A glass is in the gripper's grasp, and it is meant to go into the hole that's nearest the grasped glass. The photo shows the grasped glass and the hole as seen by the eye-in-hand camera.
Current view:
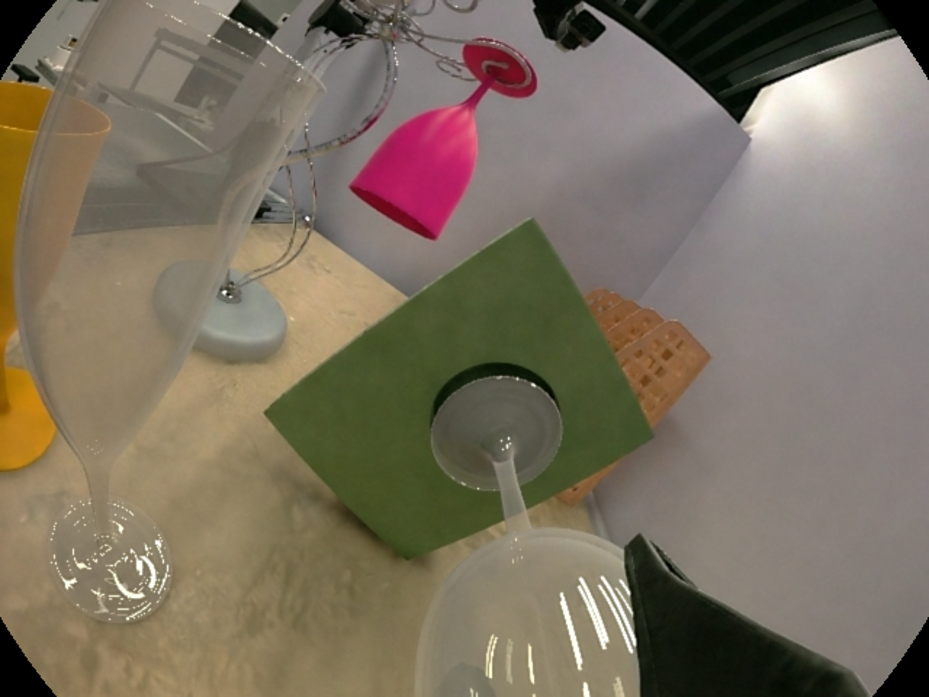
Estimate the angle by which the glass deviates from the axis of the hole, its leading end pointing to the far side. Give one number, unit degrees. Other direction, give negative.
+1
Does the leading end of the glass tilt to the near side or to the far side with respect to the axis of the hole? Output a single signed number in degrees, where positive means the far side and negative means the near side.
+1
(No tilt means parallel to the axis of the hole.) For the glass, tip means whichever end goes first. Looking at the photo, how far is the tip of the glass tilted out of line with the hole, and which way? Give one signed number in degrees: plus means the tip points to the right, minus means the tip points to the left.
-5°
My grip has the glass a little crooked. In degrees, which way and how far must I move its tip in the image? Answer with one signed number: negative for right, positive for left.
-5°
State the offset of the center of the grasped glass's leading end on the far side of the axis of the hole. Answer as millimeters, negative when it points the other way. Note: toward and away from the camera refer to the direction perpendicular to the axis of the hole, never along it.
+4.0
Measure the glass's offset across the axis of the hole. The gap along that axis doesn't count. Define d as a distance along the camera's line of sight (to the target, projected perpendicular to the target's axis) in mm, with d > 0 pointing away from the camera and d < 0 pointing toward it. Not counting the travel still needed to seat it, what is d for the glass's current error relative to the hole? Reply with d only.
4.0
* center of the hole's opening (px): (495, 424)
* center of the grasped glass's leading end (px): (497, 436)
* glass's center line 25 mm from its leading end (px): (503, 463)
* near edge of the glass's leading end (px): (492, 376)
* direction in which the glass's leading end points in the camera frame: [-0.04, -0.29, 0.96]
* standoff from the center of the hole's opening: 6.4 mm
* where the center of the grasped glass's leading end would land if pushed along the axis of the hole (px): (496, 430)
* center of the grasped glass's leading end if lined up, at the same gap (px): (496, 430)
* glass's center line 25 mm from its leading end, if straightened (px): (499, 464)
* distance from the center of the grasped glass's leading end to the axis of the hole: 4.0 mm
